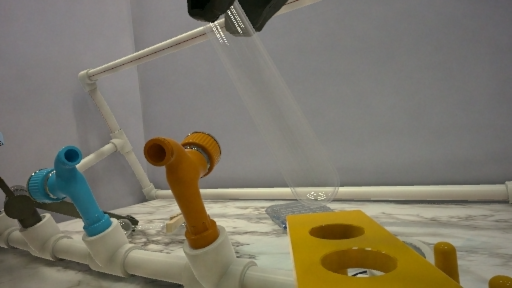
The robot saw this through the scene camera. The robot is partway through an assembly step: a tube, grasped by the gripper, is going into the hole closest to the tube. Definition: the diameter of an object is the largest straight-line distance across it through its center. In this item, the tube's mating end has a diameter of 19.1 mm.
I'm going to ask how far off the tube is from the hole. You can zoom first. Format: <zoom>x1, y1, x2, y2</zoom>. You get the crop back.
<zoom>240, 20, 480, 260</zoom>
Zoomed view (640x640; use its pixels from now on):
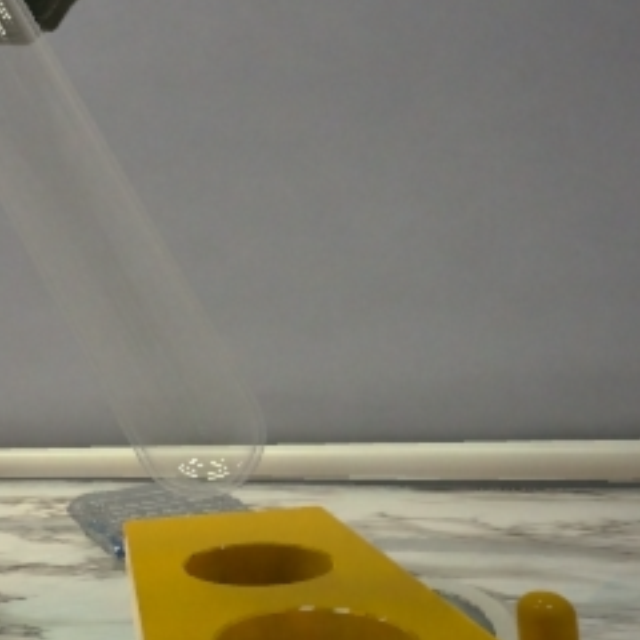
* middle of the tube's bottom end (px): (231, 491)
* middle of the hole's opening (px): (257, 562)
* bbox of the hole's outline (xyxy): [184, 543, 333, 585]
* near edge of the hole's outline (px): (260, 585)
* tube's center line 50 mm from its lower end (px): (72, 208)
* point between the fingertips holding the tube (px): (2, 23)
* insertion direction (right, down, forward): [0.09, 1.00, -0.01]
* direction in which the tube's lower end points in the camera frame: [0.46, 0.86, -0.21]
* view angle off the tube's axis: 87°
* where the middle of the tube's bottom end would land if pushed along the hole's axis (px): (239, 574)
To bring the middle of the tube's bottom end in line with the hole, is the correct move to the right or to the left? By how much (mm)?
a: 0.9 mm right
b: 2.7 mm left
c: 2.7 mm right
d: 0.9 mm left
c
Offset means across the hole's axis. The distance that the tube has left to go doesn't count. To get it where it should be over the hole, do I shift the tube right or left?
right
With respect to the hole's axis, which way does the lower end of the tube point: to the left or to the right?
right
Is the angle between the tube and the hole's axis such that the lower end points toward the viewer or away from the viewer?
toward
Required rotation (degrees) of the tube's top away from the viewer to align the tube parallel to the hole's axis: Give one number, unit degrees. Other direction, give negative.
-8
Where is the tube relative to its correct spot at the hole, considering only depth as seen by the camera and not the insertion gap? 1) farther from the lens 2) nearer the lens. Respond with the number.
2
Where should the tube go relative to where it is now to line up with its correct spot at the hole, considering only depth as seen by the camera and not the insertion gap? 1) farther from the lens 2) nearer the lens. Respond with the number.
1
